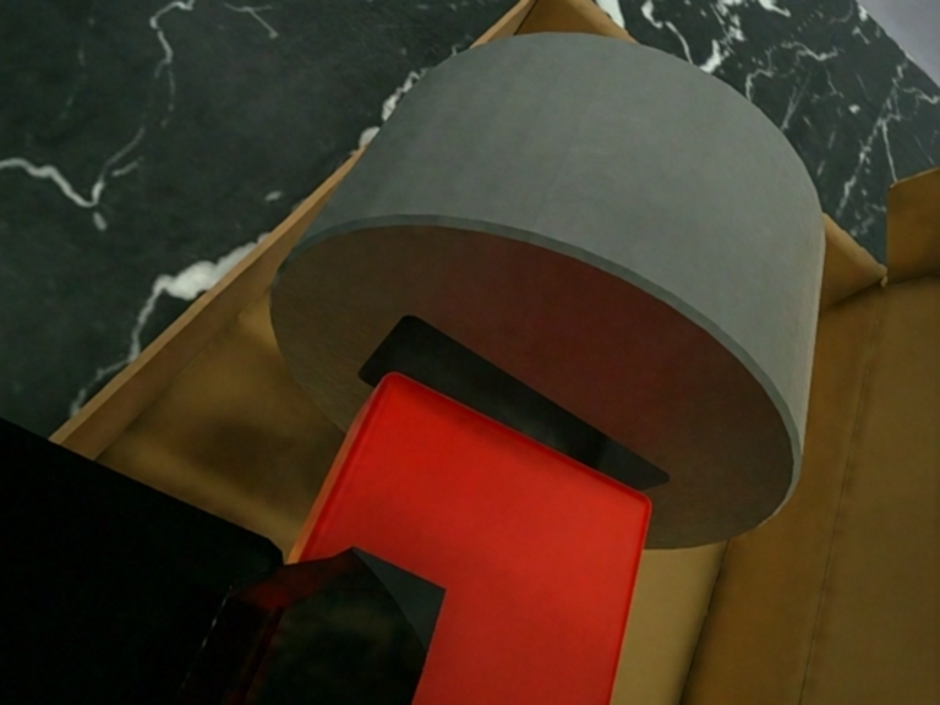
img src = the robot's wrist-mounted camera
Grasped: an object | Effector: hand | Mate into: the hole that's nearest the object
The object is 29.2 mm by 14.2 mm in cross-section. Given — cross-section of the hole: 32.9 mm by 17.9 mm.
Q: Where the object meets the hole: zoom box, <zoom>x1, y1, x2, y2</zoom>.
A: <zoom>230, 145, 790, 705</zoom>
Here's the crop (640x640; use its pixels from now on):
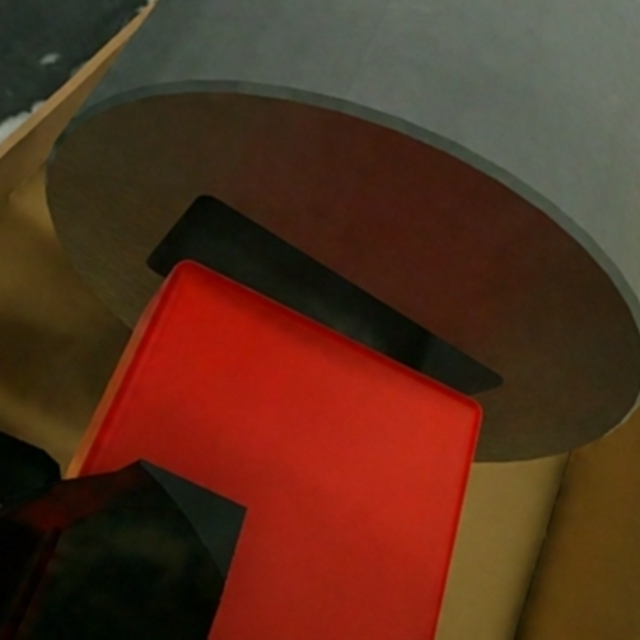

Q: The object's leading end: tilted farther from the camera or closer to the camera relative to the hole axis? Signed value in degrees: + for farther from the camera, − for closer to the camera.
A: -4

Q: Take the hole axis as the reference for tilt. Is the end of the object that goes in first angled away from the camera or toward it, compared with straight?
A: toward

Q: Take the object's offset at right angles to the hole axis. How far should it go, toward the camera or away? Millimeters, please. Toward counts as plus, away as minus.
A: -2.7 mm

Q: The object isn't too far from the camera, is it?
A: No, it isn't.

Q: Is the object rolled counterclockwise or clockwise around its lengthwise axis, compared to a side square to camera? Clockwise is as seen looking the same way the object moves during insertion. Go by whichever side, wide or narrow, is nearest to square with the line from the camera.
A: clockwise

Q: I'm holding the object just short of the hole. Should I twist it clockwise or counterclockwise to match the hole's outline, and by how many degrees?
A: Clockwise, 4 degrees.

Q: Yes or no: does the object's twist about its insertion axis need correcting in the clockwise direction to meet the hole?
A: Yes

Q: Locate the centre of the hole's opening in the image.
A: (316, 320)

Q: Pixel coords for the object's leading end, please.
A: (309, 350)

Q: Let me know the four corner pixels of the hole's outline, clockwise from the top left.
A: (203, 189), (511, 382), (400, 417), (142, 264)

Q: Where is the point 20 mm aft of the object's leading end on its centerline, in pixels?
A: (231, 578)

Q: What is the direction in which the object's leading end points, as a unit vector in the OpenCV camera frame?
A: [0.33, -0.81, 0.48]

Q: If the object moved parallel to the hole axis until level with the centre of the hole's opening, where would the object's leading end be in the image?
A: (325, 309)
